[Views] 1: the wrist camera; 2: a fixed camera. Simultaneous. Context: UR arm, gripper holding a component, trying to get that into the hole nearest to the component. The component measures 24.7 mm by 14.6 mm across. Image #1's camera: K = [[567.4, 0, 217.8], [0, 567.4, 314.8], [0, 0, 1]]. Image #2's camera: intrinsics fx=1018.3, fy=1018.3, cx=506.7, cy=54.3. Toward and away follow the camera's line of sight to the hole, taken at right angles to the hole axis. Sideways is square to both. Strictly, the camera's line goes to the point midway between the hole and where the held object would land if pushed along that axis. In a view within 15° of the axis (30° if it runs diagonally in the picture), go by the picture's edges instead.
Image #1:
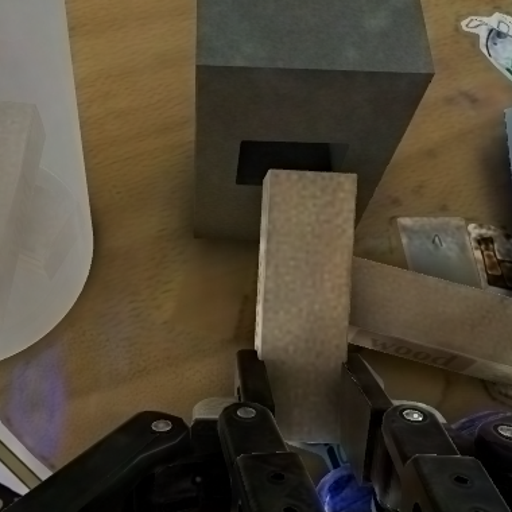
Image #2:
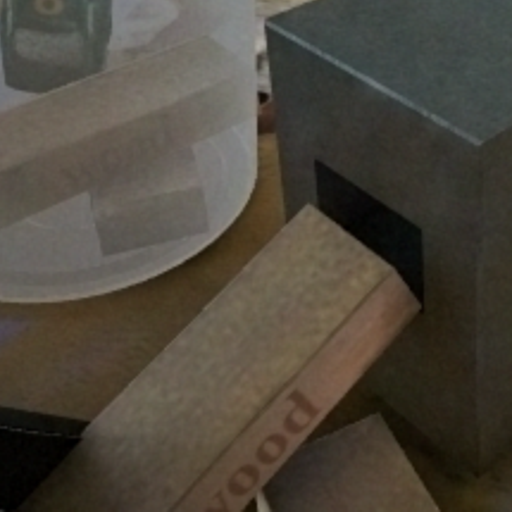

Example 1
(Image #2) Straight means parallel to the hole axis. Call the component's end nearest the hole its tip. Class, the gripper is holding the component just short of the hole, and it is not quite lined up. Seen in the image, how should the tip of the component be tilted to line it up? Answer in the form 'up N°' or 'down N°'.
down 16°
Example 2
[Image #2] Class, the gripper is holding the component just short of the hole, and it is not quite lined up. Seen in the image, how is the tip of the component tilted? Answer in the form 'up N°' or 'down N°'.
up 16°
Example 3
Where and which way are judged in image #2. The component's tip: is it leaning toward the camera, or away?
toward
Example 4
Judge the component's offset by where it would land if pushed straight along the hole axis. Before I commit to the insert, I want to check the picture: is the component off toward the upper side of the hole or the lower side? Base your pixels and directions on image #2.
It's off toward the lower side in the picture.
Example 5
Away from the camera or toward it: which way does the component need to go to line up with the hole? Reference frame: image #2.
away
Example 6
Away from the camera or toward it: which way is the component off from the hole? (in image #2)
toward
